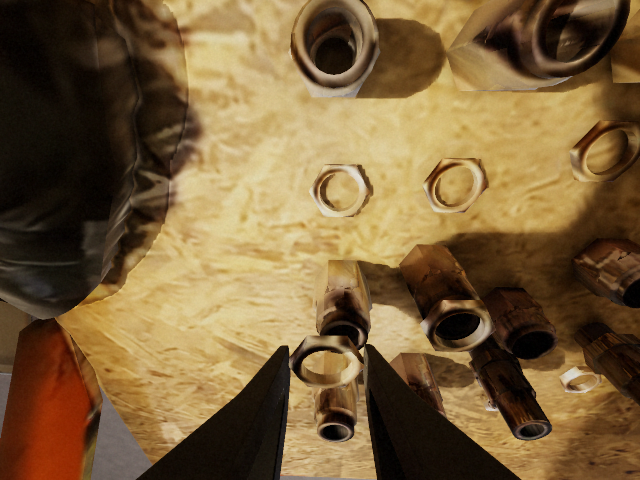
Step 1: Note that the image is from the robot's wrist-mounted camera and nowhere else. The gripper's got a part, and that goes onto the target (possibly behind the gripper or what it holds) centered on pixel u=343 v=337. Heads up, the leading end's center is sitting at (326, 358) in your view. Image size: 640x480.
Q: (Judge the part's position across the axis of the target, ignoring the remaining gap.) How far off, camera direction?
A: 4.4 mm too close to the camera.

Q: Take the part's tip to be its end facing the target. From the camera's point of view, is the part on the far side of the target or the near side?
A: The near side

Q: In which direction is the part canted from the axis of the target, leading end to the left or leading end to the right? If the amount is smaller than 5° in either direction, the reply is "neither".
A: neither

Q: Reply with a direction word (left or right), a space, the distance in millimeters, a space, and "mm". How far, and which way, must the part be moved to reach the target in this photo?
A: right 7.1 mm

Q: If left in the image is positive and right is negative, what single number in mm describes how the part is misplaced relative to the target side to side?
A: +7.1 mm

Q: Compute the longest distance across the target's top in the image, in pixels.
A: 49 px

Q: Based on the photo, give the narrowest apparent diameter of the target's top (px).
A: 35 px

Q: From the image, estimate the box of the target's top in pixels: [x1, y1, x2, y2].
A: [319, 318, 368, 354]

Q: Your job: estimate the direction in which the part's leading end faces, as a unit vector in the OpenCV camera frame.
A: [0.01, -0.49, 0.87]

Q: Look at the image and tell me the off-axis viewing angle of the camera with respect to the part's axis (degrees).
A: 52°

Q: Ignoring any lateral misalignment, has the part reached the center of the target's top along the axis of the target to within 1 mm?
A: no

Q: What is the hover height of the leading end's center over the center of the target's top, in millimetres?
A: 14.8 mm

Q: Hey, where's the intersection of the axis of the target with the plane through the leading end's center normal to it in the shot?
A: (345, 366)

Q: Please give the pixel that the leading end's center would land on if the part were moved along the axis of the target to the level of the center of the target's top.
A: (327, 329)
